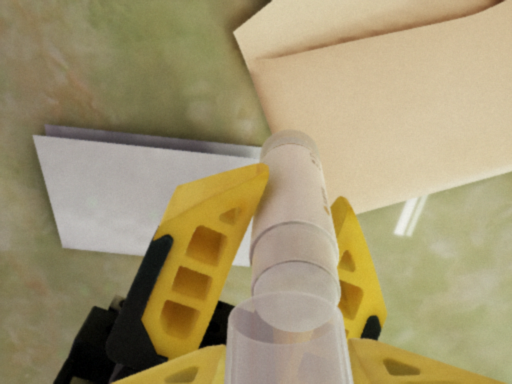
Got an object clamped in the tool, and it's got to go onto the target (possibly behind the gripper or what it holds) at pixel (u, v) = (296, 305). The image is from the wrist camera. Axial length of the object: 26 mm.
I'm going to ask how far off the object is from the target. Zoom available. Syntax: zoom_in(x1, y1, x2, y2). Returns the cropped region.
zoom_in(160, 154, 390, 384)
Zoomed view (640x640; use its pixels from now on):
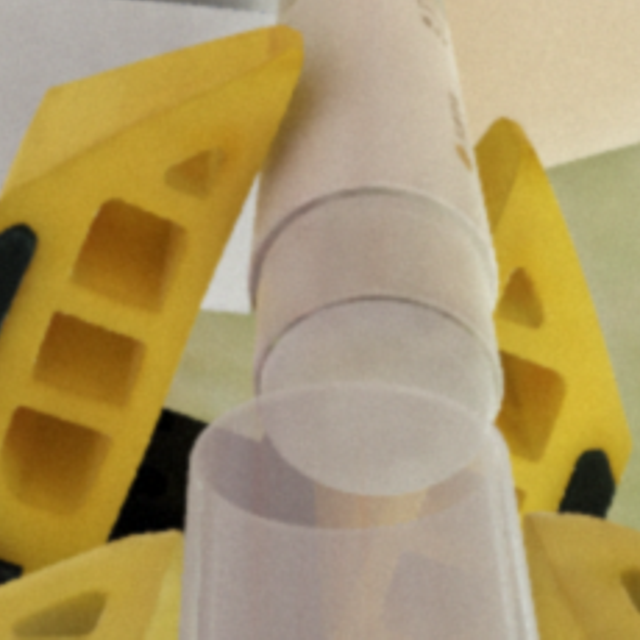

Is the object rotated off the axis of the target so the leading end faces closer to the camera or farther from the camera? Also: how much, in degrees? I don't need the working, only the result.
17 deg closer

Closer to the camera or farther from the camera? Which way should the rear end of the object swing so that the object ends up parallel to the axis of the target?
Closer
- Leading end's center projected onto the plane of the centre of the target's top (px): (345, 399)

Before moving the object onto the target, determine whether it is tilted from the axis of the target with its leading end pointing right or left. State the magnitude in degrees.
0 deg
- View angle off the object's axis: 62 deg

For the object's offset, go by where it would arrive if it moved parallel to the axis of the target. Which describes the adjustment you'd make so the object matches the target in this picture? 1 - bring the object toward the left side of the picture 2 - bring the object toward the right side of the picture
2

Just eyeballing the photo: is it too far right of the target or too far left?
It's too far left.
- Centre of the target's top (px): (380, 421)
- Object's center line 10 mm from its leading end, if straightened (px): (351, 565)

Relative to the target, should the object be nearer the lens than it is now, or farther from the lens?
Farther

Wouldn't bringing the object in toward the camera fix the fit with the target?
No
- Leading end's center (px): (348, 462)
